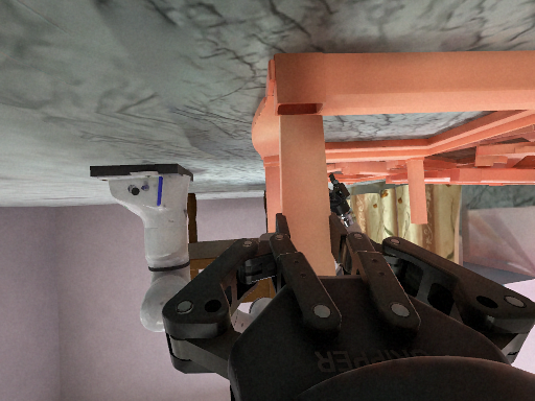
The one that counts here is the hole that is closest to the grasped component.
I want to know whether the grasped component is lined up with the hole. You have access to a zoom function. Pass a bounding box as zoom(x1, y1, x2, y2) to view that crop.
zoom(190, 80, 380, 270)
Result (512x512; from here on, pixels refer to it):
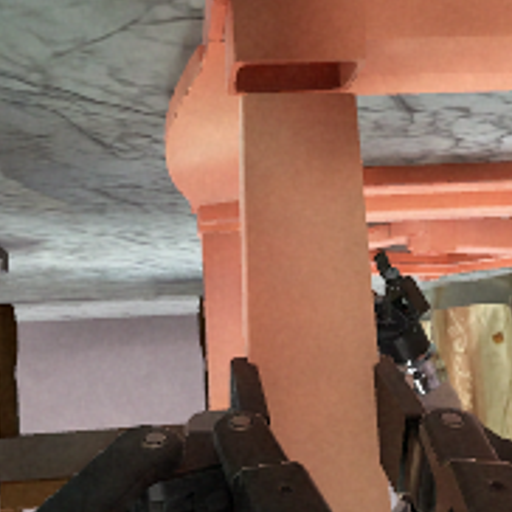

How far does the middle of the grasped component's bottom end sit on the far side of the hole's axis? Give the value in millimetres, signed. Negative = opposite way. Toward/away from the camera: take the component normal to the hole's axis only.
8.4

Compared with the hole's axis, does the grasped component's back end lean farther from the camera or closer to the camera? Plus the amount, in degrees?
13.7° closer

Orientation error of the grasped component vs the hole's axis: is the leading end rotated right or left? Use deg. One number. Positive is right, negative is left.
0.2

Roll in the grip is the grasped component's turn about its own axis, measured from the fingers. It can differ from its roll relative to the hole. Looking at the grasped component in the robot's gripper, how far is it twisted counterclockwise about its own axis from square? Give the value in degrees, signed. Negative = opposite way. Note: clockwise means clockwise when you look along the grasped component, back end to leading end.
0.7

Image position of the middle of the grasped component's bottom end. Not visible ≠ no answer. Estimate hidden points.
(294, 112)

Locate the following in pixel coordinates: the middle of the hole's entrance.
(293, 77)

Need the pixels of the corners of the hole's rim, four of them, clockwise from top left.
(238, 63), (362, 60), (342, 89), (231, 93)

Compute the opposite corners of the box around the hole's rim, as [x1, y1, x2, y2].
[231, 60, 362, 93]

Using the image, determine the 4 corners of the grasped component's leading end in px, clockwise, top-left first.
(240, 93), (357, 92), (343, 129), (237, 130)

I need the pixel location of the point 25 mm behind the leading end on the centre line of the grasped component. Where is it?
(298, 182)

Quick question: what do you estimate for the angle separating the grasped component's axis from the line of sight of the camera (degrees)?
55.8

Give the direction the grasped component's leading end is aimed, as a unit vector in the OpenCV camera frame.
[-0.01, -0.97, 0.26]

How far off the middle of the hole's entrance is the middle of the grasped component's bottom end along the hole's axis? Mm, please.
7.9 mm

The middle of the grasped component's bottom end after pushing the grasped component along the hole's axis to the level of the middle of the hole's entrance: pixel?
(293, 88)

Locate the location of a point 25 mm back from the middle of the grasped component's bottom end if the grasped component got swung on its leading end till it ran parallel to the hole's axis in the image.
(299, 189)
